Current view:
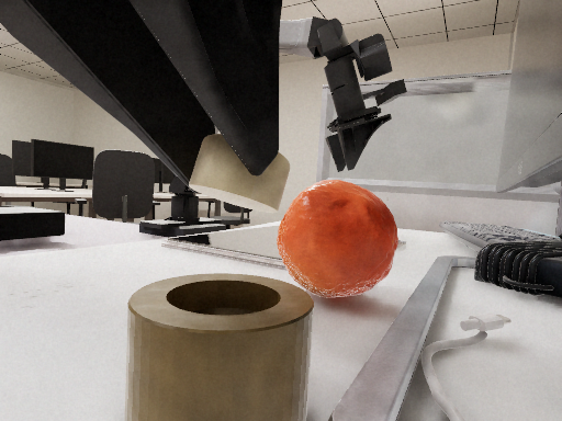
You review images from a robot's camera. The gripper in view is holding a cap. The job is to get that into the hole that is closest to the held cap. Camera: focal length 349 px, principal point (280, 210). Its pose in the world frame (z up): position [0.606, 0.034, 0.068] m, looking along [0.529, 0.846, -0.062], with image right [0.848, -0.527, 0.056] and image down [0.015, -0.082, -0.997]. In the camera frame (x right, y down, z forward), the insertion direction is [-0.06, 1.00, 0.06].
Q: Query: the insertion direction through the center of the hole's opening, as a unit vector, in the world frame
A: [0.00, 0.00, -1.00]
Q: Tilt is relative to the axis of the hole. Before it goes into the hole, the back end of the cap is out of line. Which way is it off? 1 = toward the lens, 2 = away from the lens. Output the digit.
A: 2
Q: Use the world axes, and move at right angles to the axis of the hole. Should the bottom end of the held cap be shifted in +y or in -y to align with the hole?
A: -y
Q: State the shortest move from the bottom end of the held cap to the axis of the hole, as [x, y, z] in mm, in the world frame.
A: [-4.1, -5.8, 0.0]
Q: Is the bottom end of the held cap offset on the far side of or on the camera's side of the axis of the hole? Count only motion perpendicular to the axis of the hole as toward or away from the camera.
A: Far side
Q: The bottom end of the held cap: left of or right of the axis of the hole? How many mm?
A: Right, 1 mm
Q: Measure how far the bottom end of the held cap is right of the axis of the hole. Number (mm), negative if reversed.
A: 1
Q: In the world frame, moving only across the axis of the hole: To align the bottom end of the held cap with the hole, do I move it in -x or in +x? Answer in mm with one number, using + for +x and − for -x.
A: -4
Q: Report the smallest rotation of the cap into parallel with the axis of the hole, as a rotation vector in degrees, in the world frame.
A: [3, -16, 0]
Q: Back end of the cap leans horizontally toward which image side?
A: Right
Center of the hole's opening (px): (224, 294)
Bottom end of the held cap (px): (233, 199)
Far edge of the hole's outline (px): (225, 280)
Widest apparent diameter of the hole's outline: 114 px
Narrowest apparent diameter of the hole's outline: 35 px
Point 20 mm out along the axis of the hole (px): (227, 231)
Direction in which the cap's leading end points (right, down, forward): [-0.27, 0.96, -0.12]
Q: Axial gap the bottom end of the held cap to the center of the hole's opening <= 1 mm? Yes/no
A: No
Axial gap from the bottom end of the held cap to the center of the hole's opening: 29 mm
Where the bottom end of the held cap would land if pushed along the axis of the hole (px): (229, 288)
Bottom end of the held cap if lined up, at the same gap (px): (229, 200)
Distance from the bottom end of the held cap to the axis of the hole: 7 mm
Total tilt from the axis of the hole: 16°
